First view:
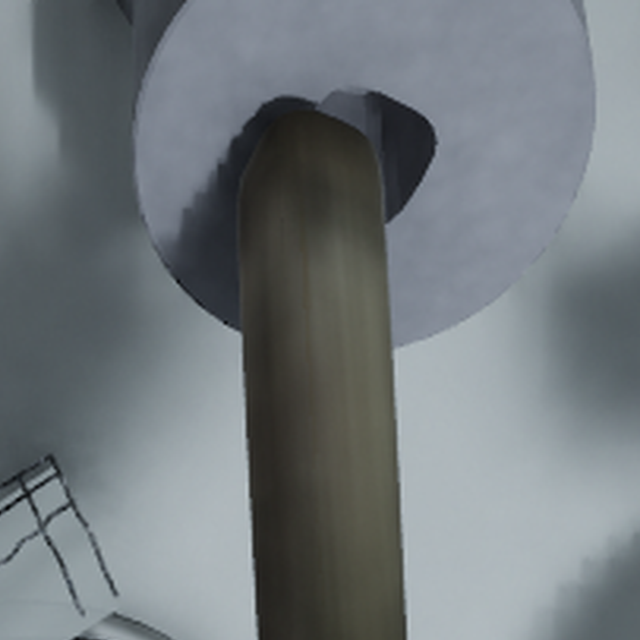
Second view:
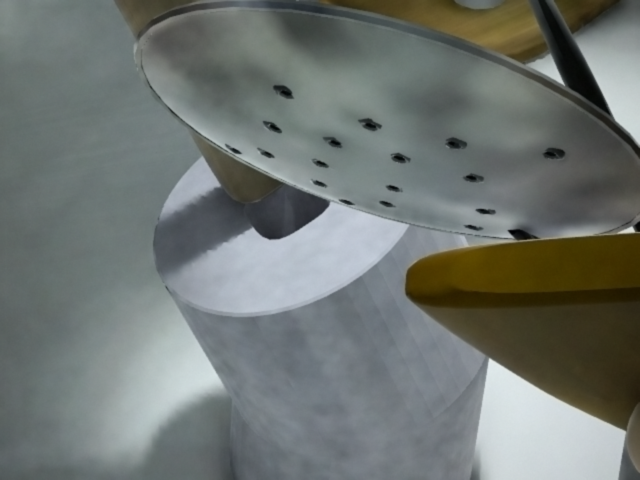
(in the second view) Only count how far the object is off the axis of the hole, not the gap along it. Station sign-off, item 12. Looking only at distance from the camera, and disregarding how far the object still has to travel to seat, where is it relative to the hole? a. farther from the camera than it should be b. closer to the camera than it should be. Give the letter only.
a
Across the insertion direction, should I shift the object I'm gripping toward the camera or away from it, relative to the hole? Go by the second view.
I should shift it toward the camera.
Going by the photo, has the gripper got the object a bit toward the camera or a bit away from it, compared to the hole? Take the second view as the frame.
A bit away from the camera, 8 mm.
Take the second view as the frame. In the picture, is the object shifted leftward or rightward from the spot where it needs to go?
It's shifted leftward.
